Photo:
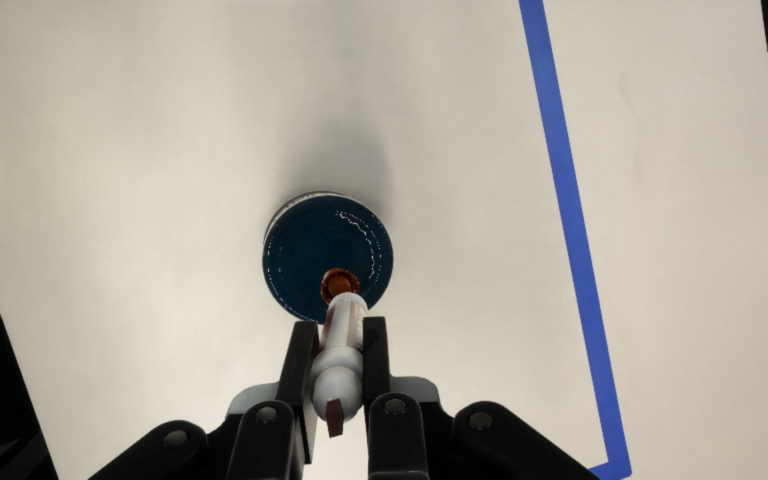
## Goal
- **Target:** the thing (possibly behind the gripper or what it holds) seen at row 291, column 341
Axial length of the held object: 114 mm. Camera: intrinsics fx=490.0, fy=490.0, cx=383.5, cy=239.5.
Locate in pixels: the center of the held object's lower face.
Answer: (348, 311)
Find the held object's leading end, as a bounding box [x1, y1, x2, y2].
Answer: [328, 292, 367, 330]
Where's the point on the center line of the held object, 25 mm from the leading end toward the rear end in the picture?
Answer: (346, 325)
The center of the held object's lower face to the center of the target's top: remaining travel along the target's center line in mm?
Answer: Can't tell exactly from nearly end-on: roughly 0 to 20 mm. A look from the side would settle it.
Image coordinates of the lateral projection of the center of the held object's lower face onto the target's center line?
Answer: (343, 295)
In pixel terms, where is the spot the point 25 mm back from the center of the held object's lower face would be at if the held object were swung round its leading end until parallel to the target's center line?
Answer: (354, 325)
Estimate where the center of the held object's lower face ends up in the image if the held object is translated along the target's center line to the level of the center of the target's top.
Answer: (345, 306)
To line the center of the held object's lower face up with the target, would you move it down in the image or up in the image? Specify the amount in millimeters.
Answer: 7.3 mm up
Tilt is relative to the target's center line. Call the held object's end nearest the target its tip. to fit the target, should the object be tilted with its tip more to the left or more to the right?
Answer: left
